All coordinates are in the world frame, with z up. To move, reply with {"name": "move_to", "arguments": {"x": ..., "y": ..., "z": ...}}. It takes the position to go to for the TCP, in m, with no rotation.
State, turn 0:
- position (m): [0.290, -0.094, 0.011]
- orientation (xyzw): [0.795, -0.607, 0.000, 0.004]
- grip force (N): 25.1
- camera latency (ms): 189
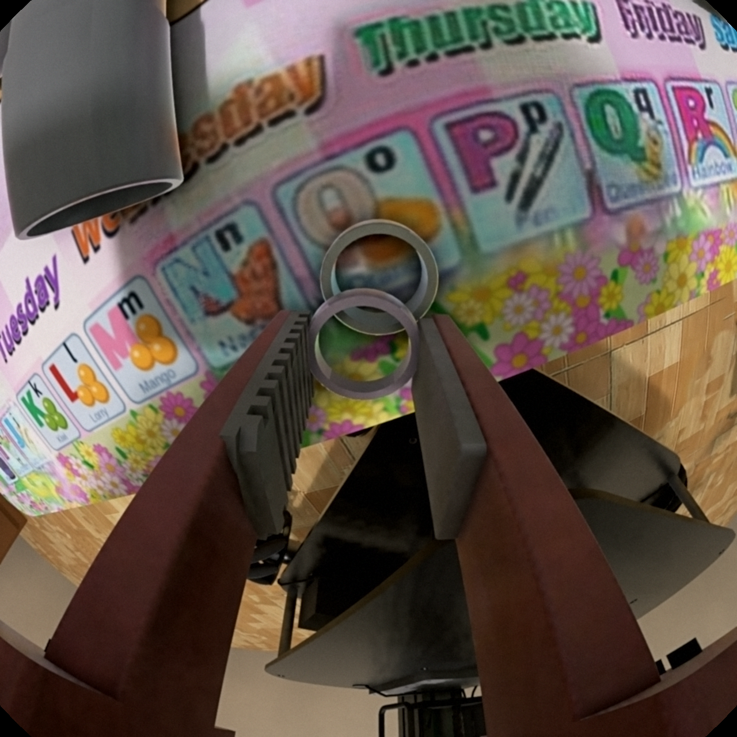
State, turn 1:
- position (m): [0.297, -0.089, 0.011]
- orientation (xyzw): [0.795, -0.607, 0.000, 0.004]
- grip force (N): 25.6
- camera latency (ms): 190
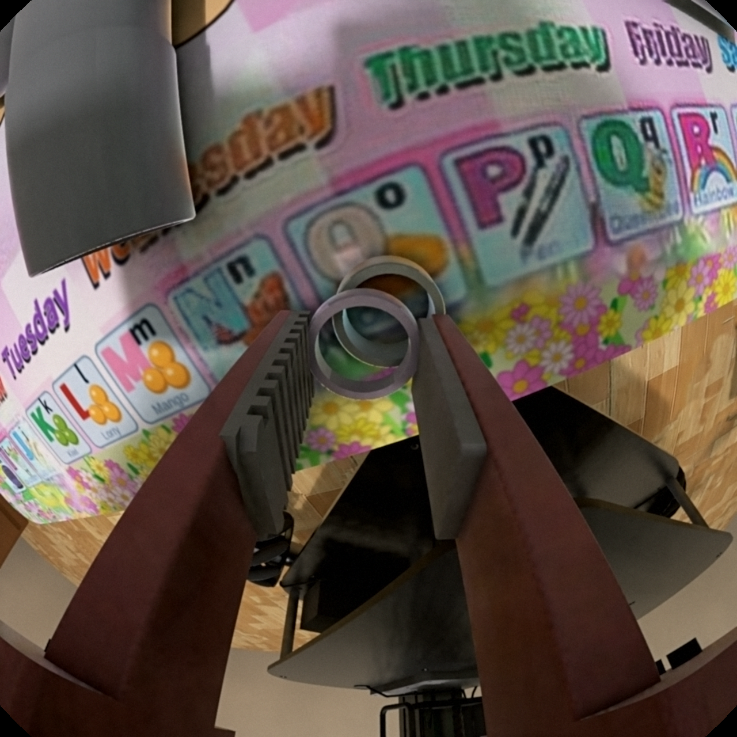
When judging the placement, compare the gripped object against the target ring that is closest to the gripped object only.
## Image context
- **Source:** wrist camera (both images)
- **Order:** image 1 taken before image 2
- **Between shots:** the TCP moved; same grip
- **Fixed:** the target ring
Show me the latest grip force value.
25.6 N
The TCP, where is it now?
[0.297, -0.089, 0.011]
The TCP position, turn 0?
[0.290, -0.094, 0.011]
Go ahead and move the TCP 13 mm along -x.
{"name": "move_to", "arguments": {"x": 0.284, "y": -0.089, "z": 0.011}}
